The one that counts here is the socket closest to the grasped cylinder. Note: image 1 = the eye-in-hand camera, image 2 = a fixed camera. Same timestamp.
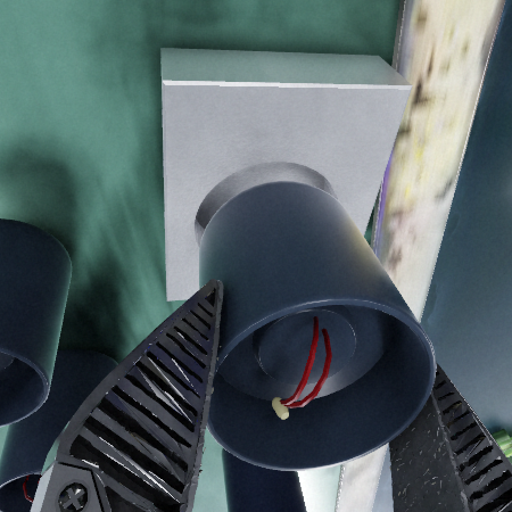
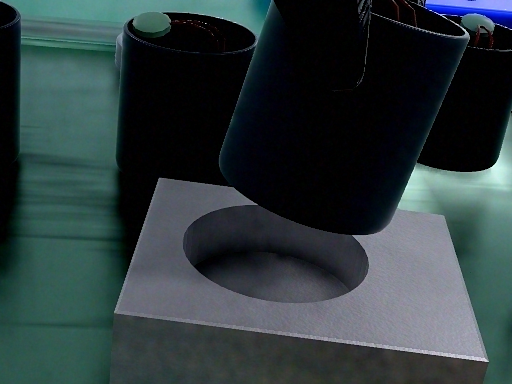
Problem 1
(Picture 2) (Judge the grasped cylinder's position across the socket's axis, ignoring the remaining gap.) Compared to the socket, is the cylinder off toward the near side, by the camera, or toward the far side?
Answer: Toward the far side, 2.1 mm.
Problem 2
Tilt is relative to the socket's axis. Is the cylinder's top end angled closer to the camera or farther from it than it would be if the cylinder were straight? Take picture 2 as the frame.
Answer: It's angled farther from the camera.
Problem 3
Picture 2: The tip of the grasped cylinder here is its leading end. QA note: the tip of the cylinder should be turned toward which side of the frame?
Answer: Right
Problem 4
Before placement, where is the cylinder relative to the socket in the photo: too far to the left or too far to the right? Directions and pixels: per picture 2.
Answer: It's too far to the right.
